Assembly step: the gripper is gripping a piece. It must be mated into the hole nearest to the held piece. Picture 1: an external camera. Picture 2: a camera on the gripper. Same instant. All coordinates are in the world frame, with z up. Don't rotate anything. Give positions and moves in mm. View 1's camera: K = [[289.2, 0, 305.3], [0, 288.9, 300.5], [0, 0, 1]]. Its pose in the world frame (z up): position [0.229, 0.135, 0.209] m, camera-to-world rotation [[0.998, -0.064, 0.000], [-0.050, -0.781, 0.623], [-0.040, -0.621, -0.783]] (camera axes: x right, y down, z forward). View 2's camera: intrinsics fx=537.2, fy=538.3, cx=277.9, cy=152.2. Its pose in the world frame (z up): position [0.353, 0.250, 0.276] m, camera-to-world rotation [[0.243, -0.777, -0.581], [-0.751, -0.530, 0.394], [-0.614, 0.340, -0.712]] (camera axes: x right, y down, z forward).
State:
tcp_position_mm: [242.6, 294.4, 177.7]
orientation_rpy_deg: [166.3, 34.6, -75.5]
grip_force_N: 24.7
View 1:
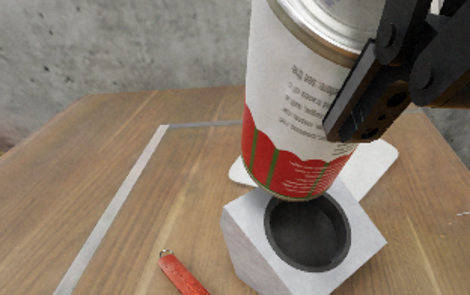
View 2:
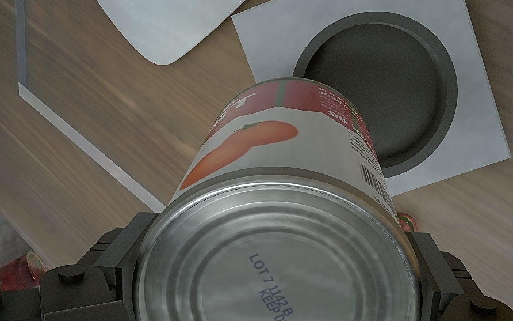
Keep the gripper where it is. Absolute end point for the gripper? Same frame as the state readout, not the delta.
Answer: [242.6, 294.4, 177.7]
